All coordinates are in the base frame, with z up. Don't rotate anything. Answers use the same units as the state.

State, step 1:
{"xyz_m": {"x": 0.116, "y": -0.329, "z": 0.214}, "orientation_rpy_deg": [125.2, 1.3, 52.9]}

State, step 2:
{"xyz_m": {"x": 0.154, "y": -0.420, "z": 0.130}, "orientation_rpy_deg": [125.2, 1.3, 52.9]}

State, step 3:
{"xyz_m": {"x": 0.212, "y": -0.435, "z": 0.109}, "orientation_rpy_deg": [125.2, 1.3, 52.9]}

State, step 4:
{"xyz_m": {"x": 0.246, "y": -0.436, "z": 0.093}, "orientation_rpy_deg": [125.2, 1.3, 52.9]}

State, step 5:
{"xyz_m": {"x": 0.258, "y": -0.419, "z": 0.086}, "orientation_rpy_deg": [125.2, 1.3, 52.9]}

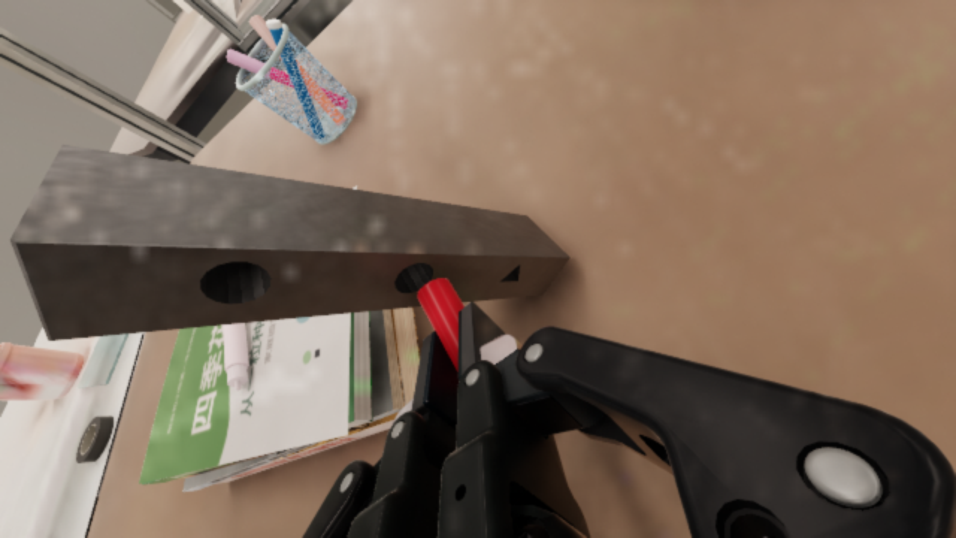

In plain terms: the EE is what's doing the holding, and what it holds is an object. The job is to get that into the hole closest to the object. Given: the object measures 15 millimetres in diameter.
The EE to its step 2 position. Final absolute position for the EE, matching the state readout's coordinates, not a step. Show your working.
Now at {"x": 0.258, "y": -0.419, "z": 0.086}
Move by {"x": -0.104, "y": -0.001, "z": 0.044}
x: 0.258 - 0.104 = 0.154
y: -0.419 - 0.001 = -0.420
z: 0.086 + 0.044 = 0.130
Final answer: {"x": 0.154, "y": -0.420, "z": 0.130}

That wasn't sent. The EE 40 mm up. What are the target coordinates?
{"x": 0.258, "y": -0.419, "z": 0.126}
